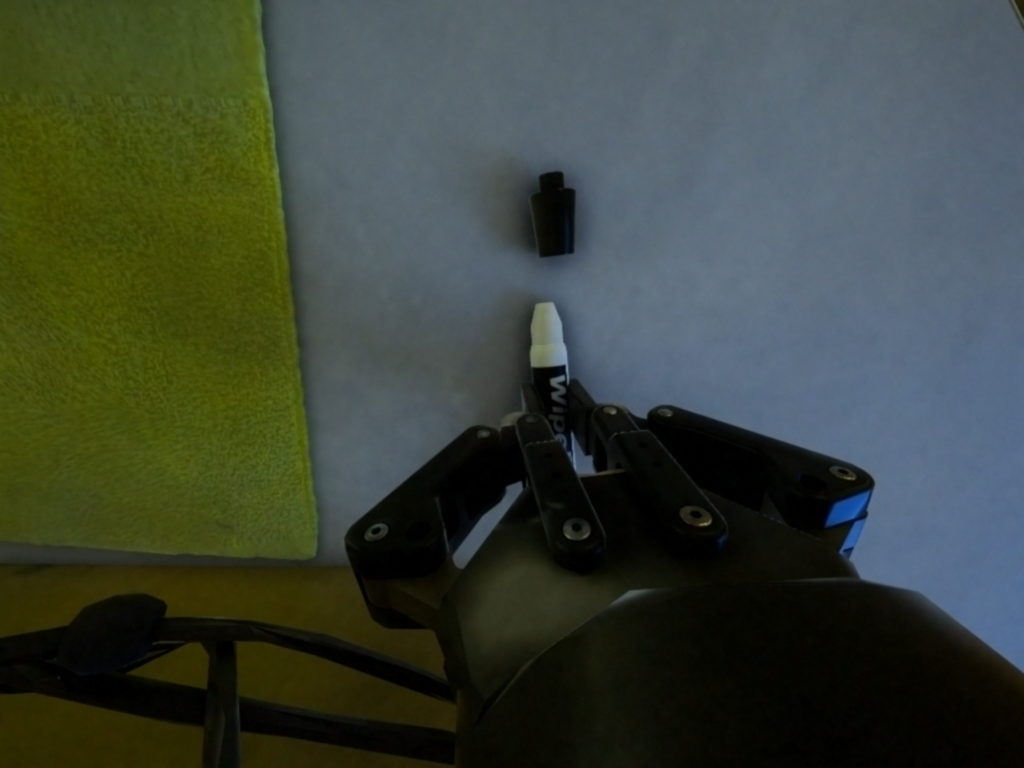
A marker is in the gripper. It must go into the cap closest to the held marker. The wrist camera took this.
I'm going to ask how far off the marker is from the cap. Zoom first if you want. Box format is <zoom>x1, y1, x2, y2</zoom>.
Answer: <zoom>430, 230, 630, 430</zoom>
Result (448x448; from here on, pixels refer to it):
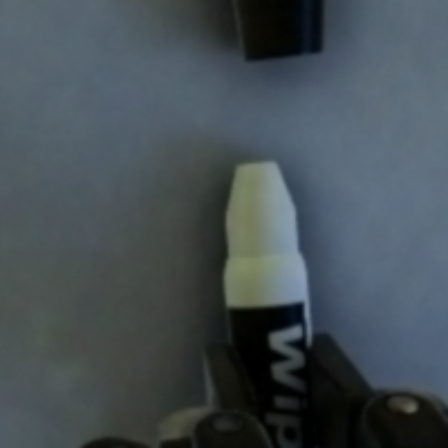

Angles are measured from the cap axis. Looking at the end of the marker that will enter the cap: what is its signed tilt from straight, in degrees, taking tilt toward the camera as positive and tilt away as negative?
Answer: -12.2°

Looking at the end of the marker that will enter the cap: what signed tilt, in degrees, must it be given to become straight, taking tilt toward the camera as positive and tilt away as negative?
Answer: 12.2°

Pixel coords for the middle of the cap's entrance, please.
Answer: (283, 55)

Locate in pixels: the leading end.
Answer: (256, 164)

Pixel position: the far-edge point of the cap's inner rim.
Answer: (282, 55)

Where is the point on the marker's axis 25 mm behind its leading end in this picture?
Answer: (265, 285)

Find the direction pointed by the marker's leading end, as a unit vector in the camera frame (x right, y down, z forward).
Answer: [-0.09, -0.99, -0.14]

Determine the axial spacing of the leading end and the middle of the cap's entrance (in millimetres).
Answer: 20

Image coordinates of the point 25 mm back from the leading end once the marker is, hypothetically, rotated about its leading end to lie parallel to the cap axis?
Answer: (266, 281)

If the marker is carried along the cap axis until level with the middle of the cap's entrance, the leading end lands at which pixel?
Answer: (247, 60)

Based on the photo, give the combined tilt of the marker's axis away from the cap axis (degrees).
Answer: 12.2
